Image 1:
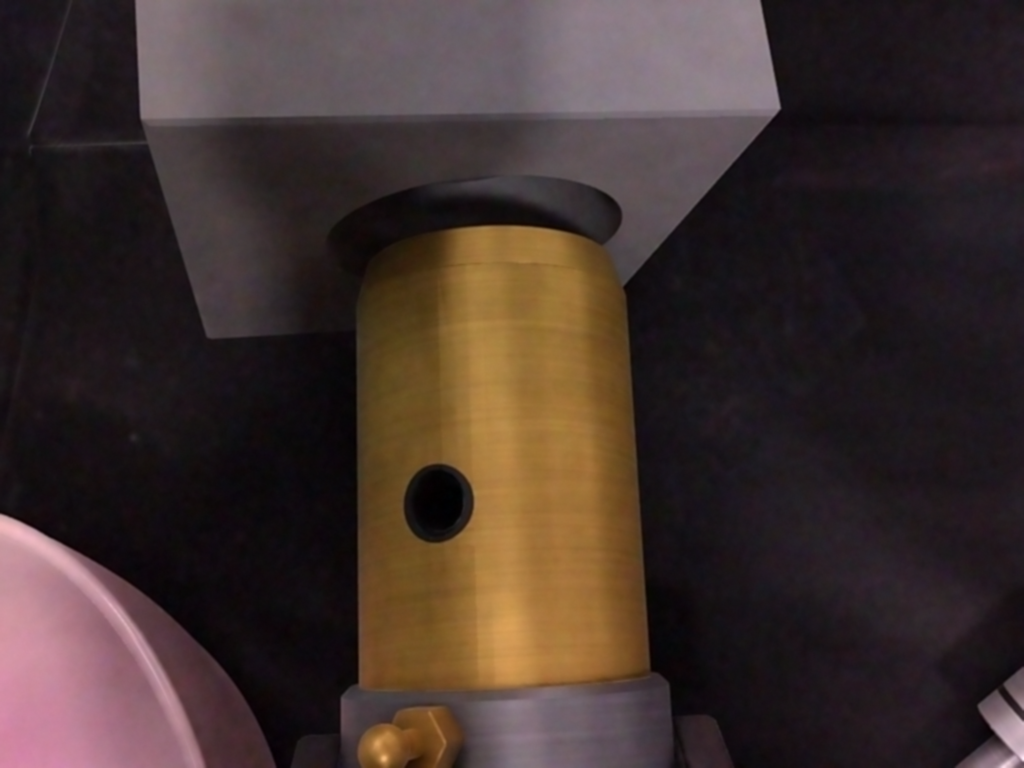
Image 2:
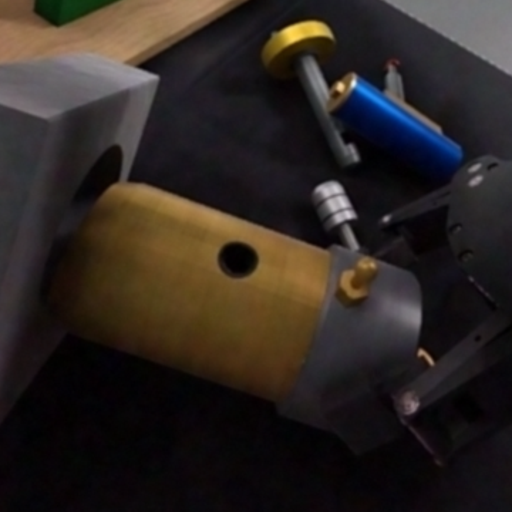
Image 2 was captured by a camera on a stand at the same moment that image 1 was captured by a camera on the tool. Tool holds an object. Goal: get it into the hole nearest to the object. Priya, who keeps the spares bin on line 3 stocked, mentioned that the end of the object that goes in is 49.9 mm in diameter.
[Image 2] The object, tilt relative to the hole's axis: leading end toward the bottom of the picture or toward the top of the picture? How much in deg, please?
Up, 3°

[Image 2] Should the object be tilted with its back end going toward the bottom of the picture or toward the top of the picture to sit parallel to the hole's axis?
Up

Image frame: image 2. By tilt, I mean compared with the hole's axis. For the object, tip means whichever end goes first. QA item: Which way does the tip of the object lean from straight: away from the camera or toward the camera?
The tip leans 3° away from the camera.

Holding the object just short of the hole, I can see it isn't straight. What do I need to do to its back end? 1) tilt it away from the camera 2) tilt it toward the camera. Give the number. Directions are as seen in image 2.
1

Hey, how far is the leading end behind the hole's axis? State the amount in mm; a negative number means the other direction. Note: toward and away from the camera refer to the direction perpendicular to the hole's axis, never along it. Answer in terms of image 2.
8.4

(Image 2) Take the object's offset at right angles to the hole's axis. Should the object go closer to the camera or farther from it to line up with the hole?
Closer

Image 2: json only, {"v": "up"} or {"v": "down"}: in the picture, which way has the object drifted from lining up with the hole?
{"v": "down"}

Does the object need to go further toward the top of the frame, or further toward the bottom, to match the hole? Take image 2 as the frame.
Further toward the top
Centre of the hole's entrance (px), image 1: (474, 238)
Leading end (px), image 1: (490, 269)
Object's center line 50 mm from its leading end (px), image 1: (500, 536)
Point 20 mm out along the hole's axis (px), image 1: (487, 345)
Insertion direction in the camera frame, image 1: [-0.12, -0.97, 0.22]
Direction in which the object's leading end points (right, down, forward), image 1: [-0.04, -0.98, 0.22]
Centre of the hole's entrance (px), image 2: (86, 223)
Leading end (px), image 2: (90, 248)
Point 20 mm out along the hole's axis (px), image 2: (149, 242)
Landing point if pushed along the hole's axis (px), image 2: (82, 245)
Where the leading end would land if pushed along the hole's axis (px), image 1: (488, 256)

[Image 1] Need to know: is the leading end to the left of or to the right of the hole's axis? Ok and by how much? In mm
Right, 2.1 mm

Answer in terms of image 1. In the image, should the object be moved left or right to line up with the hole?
Left
